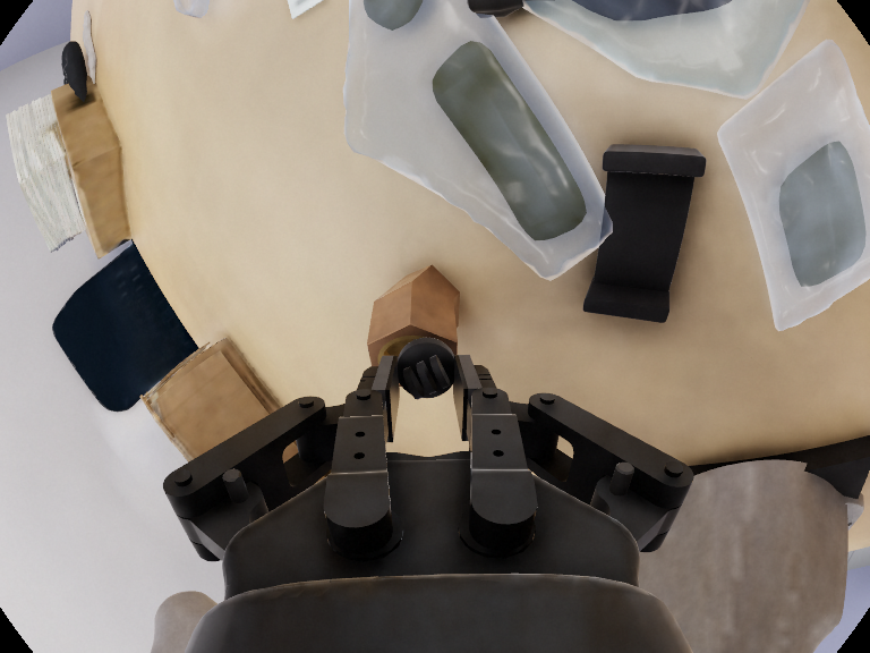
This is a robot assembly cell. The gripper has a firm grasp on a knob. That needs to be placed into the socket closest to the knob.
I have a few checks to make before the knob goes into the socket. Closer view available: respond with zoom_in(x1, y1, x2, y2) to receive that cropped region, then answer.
zoom_in(340, 270, 510, 440)
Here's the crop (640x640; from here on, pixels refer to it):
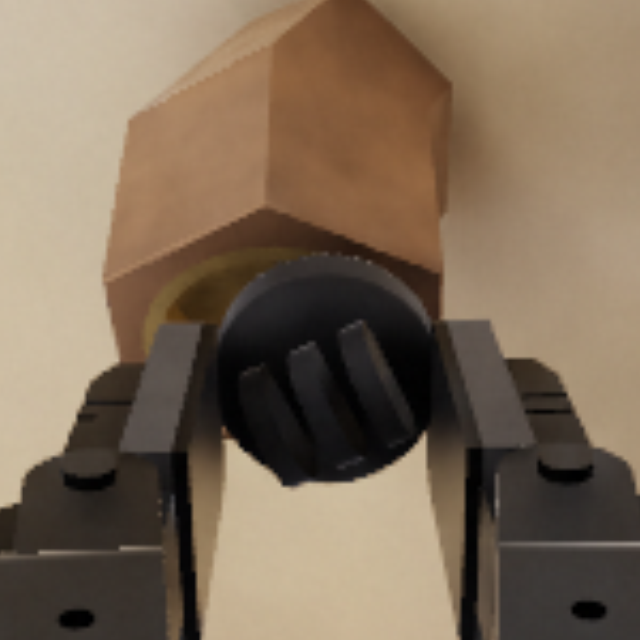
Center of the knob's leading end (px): [326, 355]
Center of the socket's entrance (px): [277, 345]
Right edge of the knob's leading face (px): [436, 356]
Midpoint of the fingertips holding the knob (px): [325, 421]
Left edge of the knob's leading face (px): [215, 354]
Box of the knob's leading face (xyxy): [216, 252, 435, 452]
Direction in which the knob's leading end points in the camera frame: [-0.03, -0.31, 0.95]
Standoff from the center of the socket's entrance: 9.0 mm
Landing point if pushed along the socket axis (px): [325, 302]

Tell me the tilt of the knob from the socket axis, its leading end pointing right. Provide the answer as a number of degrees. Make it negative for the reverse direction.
0.4

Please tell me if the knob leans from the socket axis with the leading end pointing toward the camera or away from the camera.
Away

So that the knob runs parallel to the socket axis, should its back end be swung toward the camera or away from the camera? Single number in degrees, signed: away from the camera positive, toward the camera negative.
24.0

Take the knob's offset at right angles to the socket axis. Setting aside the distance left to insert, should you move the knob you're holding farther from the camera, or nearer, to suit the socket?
Farther
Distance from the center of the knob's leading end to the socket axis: 10.1 mm
